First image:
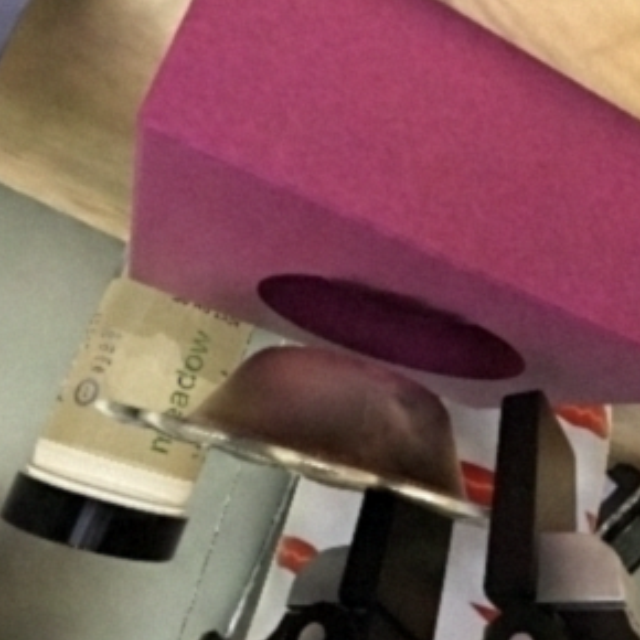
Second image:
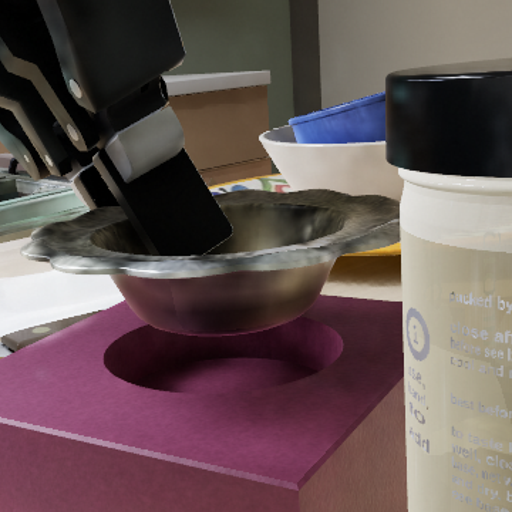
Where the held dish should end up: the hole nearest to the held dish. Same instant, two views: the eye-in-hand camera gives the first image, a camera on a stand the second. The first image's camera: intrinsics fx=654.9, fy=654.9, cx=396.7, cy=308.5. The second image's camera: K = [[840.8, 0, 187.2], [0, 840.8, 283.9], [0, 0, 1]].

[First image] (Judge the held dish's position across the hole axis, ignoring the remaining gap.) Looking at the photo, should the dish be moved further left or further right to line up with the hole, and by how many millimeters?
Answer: Further right, 4.7 mm
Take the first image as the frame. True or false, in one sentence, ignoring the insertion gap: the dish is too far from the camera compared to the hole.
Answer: True, it is too far from the camera.
